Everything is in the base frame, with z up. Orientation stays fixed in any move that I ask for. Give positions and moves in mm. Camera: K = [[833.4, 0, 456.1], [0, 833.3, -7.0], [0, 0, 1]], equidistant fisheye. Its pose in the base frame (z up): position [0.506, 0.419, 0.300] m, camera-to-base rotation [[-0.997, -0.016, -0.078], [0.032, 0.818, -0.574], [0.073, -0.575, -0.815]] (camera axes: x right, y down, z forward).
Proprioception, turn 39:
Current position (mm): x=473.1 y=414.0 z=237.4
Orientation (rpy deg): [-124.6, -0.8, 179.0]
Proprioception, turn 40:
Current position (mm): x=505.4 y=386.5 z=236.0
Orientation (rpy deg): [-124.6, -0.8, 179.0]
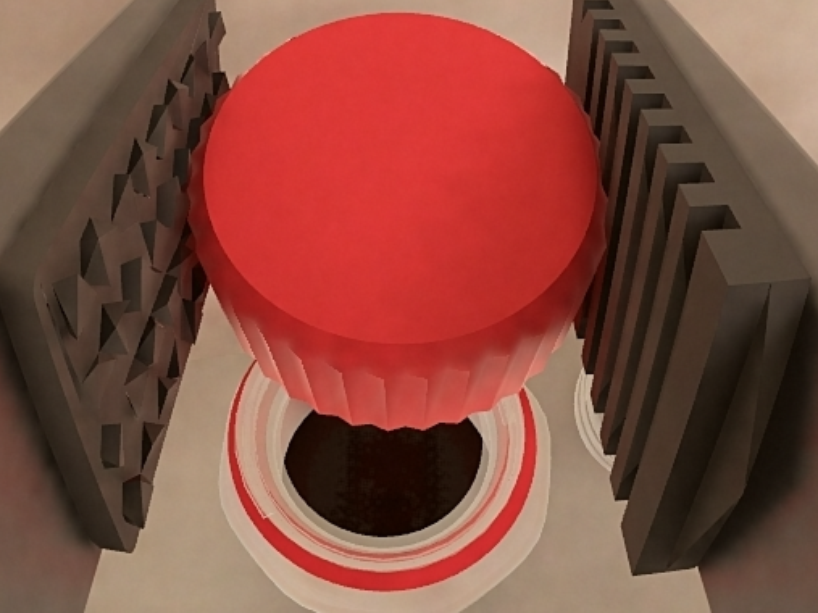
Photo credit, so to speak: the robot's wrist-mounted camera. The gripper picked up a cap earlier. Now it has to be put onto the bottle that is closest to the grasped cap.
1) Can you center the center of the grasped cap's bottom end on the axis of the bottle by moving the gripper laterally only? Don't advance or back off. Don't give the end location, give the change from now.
x=1.8 y=13.8 z=0.0
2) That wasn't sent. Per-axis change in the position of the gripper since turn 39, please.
x=32.3 y=-27.5 z=-1.4
